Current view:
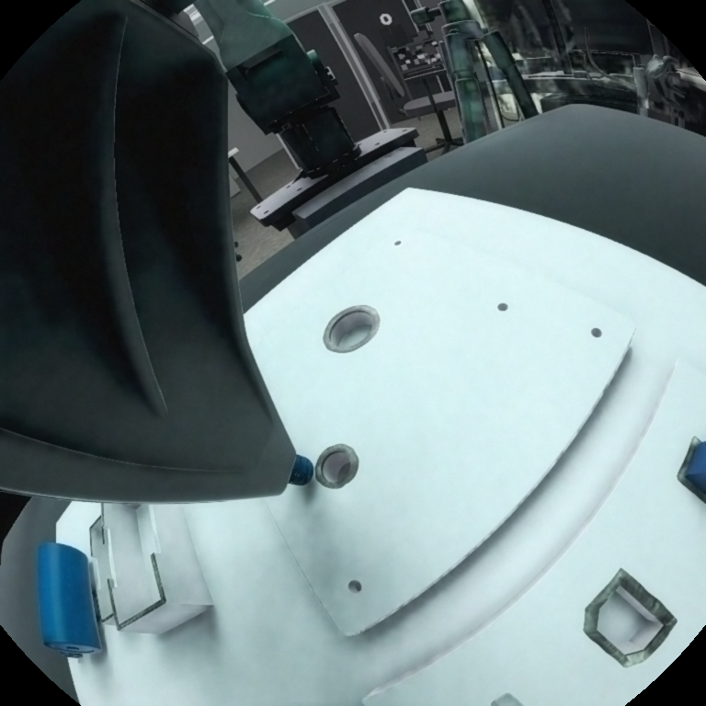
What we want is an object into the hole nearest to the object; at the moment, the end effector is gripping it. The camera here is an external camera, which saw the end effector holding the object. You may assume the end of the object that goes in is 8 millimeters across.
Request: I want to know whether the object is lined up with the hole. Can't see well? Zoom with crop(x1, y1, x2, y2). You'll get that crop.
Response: crop(240, 420, 360, 540)
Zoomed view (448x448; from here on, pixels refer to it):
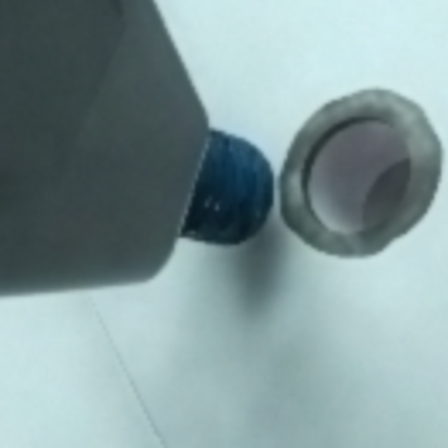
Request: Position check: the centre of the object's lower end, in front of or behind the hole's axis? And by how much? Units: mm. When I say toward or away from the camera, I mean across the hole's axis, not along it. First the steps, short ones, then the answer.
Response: Leading end at [231, 192], hole at [355, 173]
Gap along the axis ≈ 3.1 mm
Pushed straight in, it lands at [254, 203]
Its miss has a component of 72.8 px away from the viewer
Scale that way ≈ 11.25 px/mm
Offset = 72.8 / 11.25 = 6.5 mm
Answer: 6.5 mm behind
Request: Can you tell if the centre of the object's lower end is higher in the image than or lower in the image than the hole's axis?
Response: Lower
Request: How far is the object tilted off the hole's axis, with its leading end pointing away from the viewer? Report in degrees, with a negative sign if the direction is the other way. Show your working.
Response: Leading end at [231, 192]
10 mm back along its center line: [152, 169]
If it were straight, that would be at [150, 148]
The difference has a component of 11.4 px toward the viewer
At about 11.41 px/mm, that's 11.4 / 11.41 = 1.0 mm
Its rear end leans asin(1.0 / 10) = 6° that way, so its leading end points away from the viewer
Answer: 6
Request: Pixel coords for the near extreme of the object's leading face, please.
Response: [274, 216]
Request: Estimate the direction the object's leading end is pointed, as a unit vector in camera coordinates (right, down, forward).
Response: [0.39, 0.46, 0.80]
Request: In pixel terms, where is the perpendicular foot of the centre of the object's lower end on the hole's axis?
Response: [334, 161]
